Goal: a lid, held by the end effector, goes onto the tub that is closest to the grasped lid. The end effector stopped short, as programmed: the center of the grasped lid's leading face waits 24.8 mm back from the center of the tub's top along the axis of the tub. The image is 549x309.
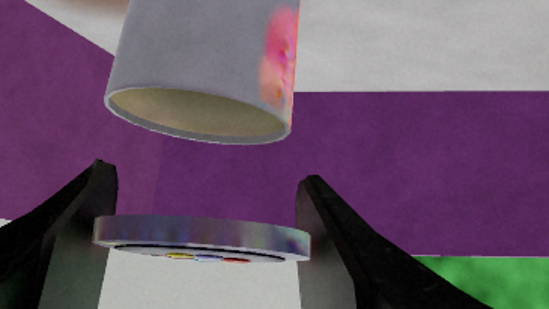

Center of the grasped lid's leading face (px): [200, 229]
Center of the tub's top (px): [195, 119]
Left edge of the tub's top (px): [136, 109]
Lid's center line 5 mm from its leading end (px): [199, 252]
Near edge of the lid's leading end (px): [205, 217]
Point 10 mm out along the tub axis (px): [188, 160]
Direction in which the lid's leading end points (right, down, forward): [0.07, -0.96, 0.28]
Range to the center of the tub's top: 13.9 cm
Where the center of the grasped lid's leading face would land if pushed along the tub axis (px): [217, 122]
